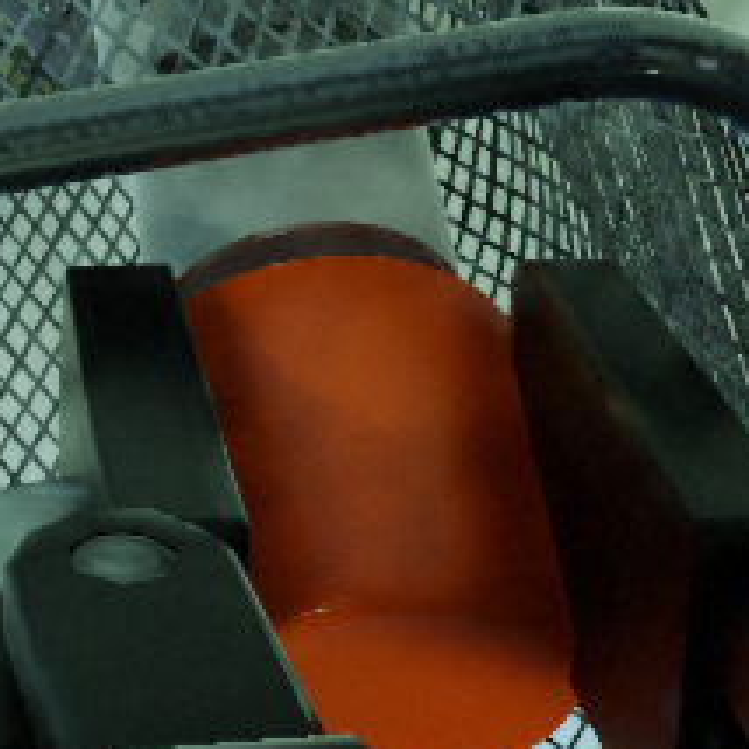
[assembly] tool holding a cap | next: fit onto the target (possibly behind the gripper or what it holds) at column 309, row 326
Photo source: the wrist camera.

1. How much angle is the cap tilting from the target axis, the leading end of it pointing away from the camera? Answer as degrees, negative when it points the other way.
-4

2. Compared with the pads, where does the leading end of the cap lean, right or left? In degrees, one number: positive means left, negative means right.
0

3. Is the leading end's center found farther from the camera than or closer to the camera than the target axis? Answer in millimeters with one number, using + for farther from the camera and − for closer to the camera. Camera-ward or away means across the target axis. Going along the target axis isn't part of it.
-7.8

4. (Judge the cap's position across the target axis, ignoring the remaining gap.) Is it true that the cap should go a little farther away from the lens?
Yes

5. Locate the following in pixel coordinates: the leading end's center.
(318, 371)

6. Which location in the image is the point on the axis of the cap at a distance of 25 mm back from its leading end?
(376, 705)

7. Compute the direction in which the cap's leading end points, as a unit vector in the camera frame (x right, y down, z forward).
[-0.04, -0.72, 0.70]

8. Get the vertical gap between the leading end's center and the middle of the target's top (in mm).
10.1 mm

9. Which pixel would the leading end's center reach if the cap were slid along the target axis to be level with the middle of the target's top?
(297, 259)

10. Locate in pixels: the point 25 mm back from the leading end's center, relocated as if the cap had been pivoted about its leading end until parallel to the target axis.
(379, 691)
